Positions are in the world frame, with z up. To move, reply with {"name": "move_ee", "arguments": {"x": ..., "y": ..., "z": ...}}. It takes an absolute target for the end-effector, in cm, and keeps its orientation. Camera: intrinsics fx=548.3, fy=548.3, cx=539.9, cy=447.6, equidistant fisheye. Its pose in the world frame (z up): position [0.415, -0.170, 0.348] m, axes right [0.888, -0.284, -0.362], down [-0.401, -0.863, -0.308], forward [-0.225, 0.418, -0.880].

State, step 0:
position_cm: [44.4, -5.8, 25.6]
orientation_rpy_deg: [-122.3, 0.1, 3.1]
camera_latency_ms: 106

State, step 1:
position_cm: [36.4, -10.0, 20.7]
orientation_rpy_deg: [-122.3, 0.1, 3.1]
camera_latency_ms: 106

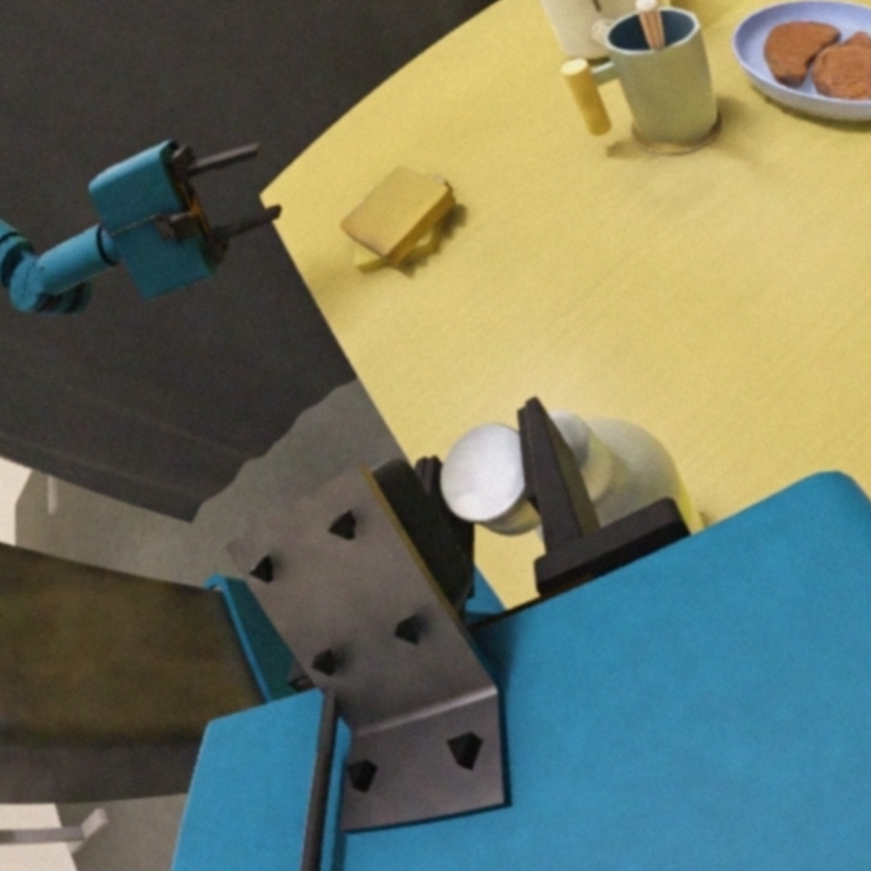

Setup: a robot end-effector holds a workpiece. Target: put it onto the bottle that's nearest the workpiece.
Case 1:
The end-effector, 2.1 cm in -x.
{"name": "move_ee", "arguments": {"x": 34.3, "y": -10.0, "z": 20.7}}
